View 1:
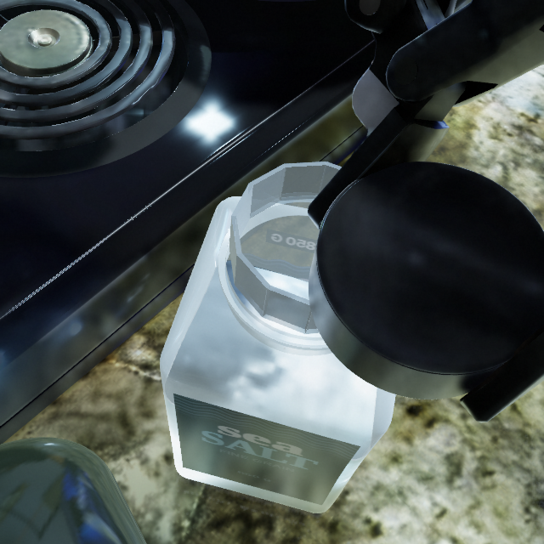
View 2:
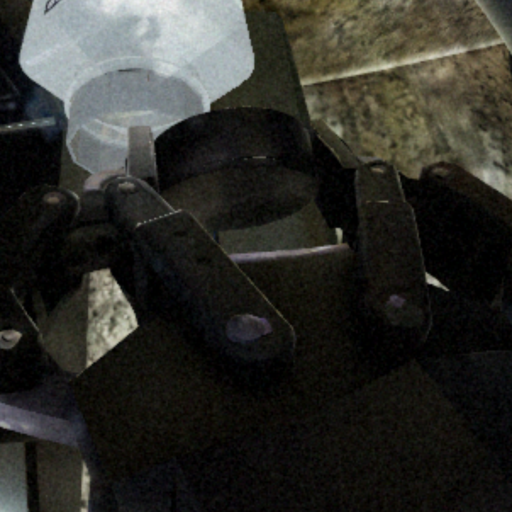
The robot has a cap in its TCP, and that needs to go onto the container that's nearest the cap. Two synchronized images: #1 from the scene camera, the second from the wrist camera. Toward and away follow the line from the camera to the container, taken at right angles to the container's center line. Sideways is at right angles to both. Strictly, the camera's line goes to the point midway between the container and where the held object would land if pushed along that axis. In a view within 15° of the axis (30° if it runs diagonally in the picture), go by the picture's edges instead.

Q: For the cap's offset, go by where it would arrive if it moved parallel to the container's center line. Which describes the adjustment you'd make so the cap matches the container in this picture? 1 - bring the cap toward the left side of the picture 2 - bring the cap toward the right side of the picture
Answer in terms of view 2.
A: 1

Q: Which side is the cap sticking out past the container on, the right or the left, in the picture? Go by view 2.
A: right

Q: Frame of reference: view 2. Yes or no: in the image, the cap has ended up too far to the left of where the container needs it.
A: No

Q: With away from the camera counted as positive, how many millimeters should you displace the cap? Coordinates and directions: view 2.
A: 3.7 mm

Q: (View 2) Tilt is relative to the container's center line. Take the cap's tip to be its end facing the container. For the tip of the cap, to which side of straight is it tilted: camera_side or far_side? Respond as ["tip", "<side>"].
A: ["tip", "camera_side"]
